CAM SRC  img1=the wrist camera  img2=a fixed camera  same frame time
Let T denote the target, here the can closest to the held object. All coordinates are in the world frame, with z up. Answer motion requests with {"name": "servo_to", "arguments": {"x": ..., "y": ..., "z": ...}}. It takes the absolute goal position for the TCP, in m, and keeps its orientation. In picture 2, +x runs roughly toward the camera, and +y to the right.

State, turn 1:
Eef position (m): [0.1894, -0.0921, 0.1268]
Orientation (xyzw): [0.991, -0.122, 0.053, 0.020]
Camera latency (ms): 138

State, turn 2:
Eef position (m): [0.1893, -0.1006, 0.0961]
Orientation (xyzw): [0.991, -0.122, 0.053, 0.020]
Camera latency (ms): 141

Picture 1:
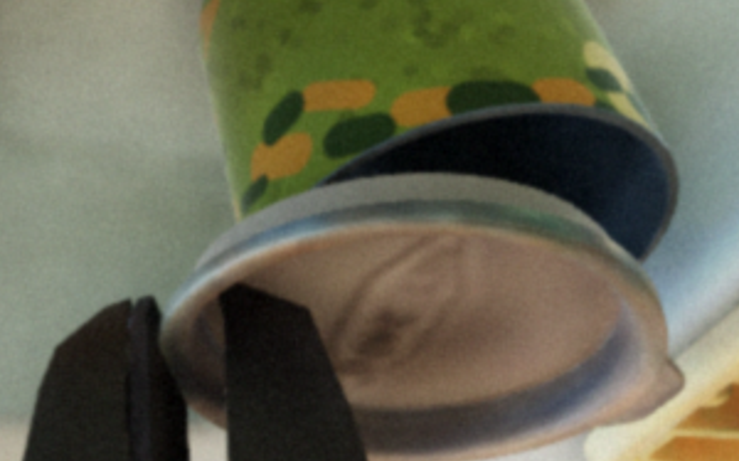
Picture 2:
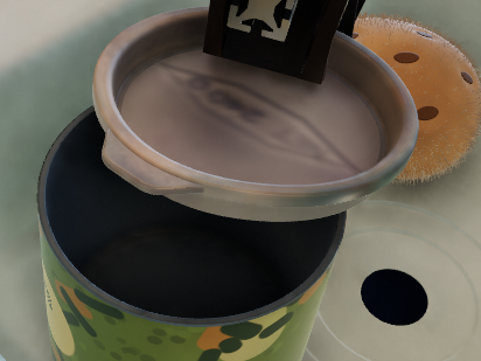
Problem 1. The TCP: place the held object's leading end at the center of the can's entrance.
{"name": "servo_to", "arguments": {"x": 0.1985, "y": -0.1109, "z": 0.0857}}

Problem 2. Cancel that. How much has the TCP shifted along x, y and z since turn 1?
[-0.0001, -0.0085, -0.0307]

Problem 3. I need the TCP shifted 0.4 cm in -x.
{"name": "servo_to", "arguments": {"x": 0.1853, "y": -0.1006, "z": 0.0961}}
